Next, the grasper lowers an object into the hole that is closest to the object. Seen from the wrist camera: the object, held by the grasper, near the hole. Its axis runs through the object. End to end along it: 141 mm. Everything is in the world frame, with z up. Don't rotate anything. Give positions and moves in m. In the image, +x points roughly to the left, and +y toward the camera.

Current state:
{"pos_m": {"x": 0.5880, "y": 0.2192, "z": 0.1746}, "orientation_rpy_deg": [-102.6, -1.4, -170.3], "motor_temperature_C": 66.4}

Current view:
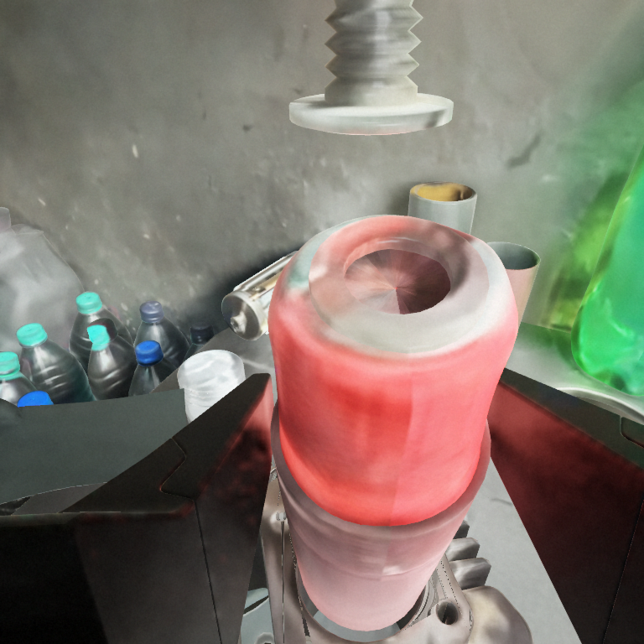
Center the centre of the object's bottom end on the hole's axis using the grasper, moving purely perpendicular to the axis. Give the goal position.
{"x": 0.5882, "y": 0.2192, "z": 0.1746}
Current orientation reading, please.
[-102.6, -1.4, -170.3]
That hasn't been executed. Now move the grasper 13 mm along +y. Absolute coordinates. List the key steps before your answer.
Now at {"x": 0.5880, "y": 0.2192, "z": 0.1746}
Move by {"x": 0.0000, "y": 0.0130, "z": 0.0000}
x: 0.5880 + 0.0000 = 0.5880
y: 0.2192 + 0.0130 = 0.2322
z: 0.1746 + 0.0000 = 0.1746
So: {"x": 0.5880, "y": 0.2322, "z": 0.1746}
